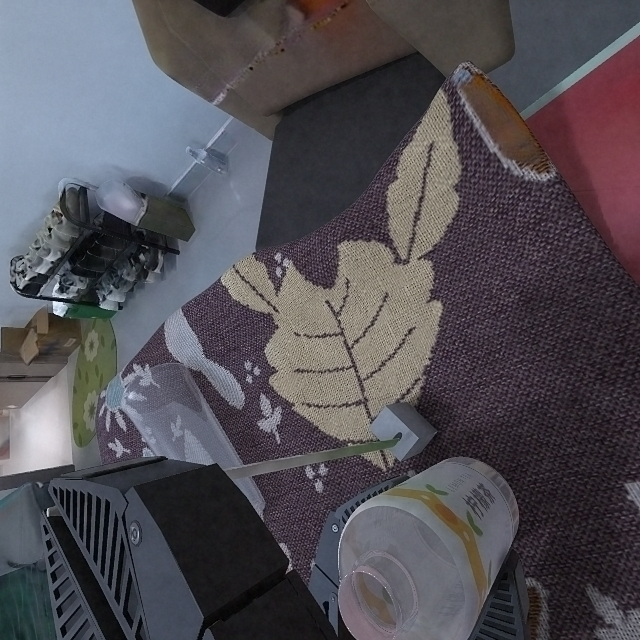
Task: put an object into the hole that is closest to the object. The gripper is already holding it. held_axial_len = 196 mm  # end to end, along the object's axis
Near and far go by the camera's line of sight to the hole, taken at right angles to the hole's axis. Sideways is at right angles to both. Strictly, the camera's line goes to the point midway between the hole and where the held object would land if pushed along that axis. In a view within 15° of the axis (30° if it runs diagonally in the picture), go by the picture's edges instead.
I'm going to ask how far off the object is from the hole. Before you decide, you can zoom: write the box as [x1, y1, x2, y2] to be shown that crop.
[340, 400, 440, 500]
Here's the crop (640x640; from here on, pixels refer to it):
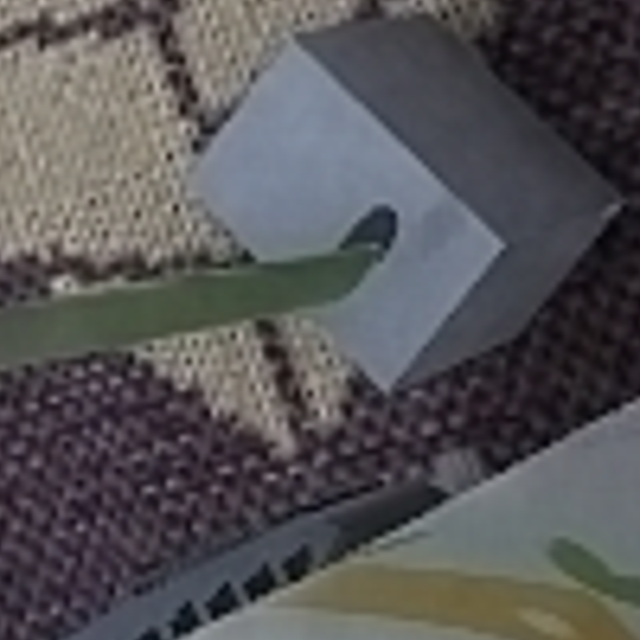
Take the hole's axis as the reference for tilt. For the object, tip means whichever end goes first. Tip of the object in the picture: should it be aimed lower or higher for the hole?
higher
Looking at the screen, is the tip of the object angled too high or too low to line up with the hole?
Too low
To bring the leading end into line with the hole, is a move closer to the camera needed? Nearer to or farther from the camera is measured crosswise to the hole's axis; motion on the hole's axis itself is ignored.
no
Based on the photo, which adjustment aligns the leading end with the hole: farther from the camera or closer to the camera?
farther
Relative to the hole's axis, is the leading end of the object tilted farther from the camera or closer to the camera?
closer
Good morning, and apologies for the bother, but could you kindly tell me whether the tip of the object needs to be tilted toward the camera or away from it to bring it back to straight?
Away
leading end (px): (358, 274)
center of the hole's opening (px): (365, 246)
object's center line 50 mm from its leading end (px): (65, 332)
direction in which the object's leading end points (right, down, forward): [0.69, 0.13, 0.72]
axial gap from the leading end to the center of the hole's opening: 9.3 mm
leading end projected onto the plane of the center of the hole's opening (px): (394, 261)
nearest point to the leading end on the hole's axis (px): (328, 258)
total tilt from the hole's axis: 7.2°
